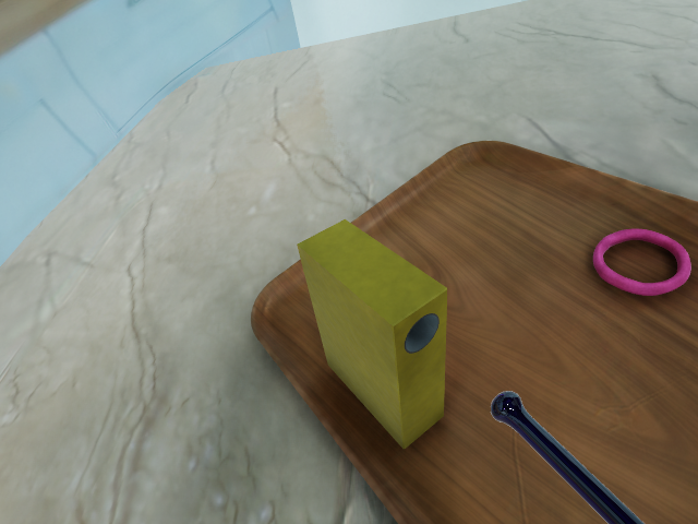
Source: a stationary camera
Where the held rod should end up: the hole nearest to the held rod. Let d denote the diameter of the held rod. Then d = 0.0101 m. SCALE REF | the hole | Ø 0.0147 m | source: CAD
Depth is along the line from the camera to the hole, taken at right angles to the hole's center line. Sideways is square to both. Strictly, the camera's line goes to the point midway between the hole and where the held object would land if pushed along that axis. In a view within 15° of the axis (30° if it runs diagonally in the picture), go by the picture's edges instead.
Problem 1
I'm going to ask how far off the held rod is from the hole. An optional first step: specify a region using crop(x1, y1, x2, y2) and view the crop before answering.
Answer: crop(370, 254, 640, 524)
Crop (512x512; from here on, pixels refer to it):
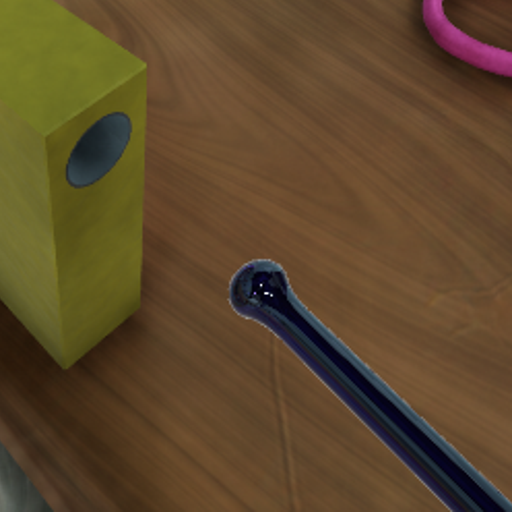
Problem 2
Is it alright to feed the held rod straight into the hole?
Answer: Not yet. Tilt the held rod's rear end 5.2° toward the top of the picture, pivoting on its leading end. Shift the held rod 8.5 mm nearer to the camera. Then push it straight in.
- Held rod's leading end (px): (239, 271)
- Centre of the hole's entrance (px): (99, 150)
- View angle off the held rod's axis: 72.8°
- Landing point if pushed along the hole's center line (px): (114, 167)
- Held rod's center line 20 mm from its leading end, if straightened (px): (353, 364)
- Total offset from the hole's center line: 8.5 mm
